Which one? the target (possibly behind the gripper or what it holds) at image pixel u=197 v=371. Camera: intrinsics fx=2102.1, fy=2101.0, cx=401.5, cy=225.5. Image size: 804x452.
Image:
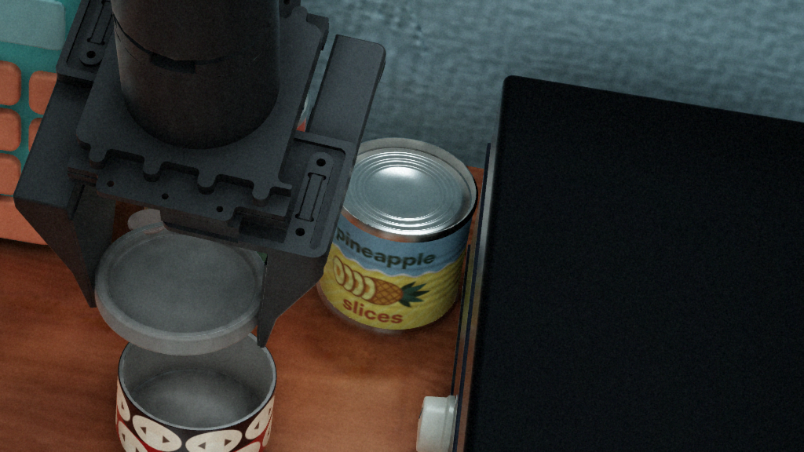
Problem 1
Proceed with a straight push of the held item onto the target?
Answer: Not yet. Shift the held item 8.7 mm right and 10.3 mm towards the camera. Then push it straight on.
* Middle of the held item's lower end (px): (181, 294)
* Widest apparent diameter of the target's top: 160 px
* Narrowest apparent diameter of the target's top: 116 px
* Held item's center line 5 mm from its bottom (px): (182, 285)
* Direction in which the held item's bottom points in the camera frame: [-0.11, 0.74, 0.67]
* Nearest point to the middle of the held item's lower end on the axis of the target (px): (202, 315)
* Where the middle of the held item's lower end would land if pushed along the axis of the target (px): (177, 350)
